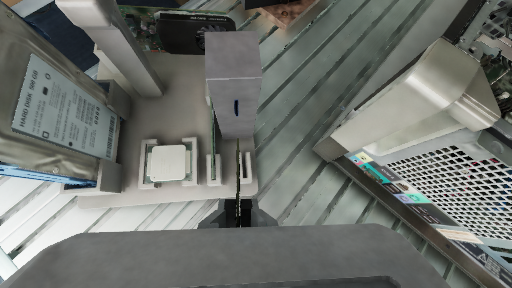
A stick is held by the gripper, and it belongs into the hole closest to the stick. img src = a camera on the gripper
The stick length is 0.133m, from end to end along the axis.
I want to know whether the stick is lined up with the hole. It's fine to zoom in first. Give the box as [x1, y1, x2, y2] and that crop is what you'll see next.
[150, 40, 370, 260]
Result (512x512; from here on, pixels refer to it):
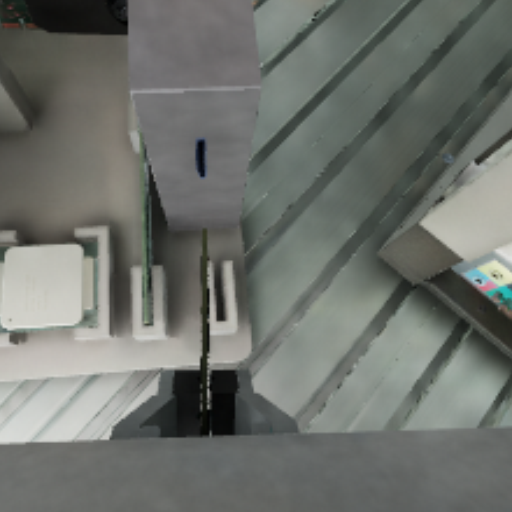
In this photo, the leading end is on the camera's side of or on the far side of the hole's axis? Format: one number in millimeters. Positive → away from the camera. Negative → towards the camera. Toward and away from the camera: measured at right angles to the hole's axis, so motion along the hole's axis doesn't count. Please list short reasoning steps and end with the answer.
Leading end at (205,241), hole at (201,160)
Gap along the axis ≈ 33.2 mm
Pushed straight in, it lands at (199,162)
Its miss has a component of 1.8 px away from the camera
Scale that way ≈ 1.14 px/mm
Offset = 1.8 / 1.14 = 1.6 mm
Answer: 1.6
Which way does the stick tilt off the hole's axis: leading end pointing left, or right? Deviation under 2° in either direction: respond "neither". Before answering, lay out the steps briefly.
Leading end at (205,241)
50 mm back along its center line: (204,377)
If it were straight, that would be at (214,377)
The difference has a component of 10.1 px left
At about 2.87 px/mm, that's 10.1 / 2.87 = 3.5 mm
Its back end leans asin(3.5 / 50) = 4° that way, so its leading end points right
Answer: Right
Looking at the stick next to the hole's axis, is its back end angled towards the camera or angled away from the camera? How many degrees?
0°
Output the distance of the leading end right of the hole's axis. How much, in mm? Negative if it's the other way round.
-0.6
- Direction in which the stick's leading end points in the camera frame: [-0.02, -0.96, 0.28]
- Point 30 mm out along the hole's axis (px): (206,231)
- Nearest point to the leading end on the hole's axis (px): (206,239)
